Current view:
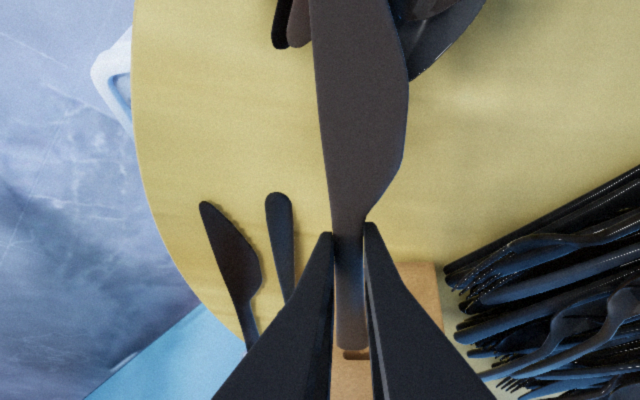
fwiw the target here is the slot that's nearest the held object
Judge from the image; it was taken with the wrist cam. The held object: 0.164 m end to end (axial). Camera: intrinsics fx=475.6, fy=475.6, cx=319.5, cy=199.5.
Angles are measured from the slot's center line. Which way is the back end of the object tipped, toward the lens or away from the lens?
Away from the lens
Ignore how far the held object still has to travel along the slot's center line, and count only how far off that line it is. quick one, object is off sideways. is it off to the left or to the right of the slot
to the left
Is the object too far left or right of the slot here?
left
